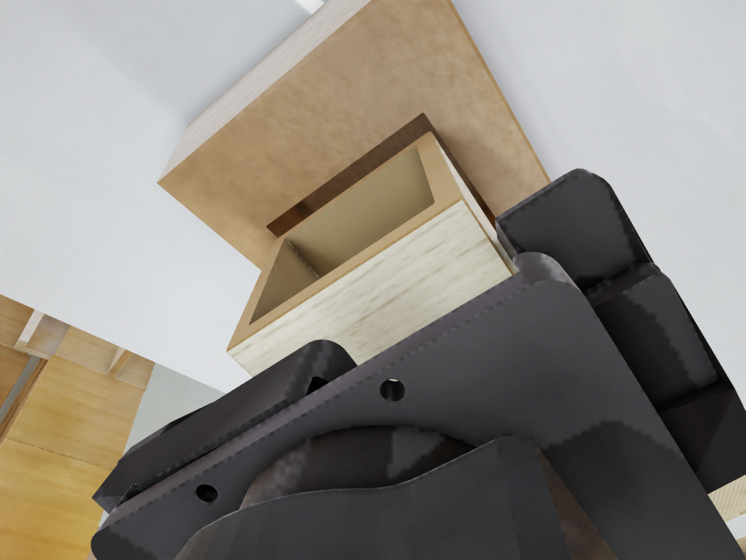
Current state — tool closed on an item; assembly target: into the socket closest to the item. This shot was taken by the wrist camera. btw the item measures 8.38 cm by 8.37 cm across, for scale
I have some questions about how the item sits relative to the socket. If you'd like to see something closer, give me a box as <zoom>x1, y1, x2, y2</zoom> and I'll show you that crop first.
<zoom>200, 90, 610, 500</zoom>
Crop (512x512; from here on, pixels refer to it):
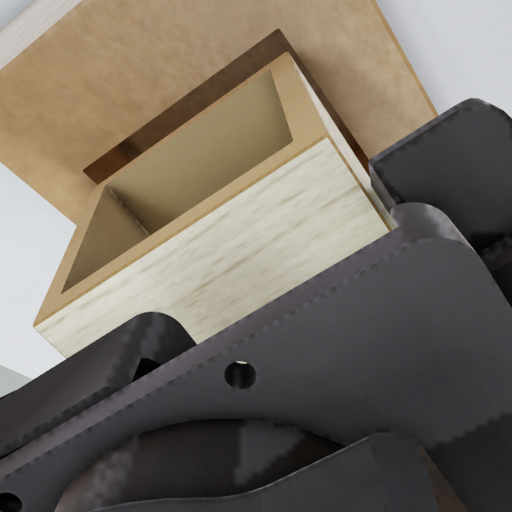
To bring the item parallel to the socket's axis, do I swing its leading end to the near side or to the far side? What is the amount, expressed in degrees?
near side, 12°
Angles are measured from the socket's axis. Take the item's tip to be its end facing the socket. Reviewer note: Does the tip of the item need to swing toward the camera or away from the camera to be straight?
The tip needs to swing 12° toward the camera.
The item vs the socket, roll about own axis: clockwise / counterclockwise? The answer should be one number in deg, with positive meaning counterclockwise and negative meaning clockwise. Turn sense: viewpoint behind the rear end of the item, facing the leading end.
-1
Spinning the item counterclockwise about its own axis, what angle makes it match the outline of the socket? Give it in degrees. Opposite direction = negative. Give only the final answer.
+1
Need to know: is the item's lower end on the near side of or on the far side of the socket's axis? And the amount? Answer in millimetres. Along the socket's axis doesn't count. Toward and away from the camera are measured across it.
far side, 4.0 mm
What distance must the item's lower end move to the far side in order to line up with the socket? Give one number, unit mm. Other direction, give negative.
-4.0
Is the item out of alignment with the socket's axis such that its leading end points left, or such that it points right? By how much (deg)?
right, 2°
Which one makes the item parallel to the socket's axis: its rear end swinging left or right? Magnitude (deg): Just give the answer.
right, 2°
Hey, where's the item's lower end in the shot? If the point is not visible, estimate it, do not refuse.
(252, 211)
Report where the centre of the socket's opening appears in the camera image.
(244, 183)
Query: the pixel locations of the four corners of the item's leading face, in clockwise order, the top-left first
(92, 188), (287, 50), (406, 234), (225, 338)
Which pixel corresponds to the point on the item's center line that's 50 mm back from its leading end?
(261, 285)
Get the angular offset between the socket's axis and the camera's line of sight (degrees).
36°
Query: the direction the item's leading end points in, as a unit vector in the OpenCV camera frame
[0.00, -0.47, 0.88]
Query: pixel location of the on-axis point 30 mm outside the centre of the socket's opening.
(254, 233)
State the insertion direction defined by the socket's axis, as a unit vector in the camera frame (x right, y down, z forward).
[-0.08, -0.64, 0.76]
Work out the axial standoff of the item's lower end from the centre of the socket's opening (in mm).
13.0 mm
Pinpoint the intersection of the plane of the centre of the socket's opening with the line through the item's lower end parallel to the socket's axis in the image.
(248, 191)
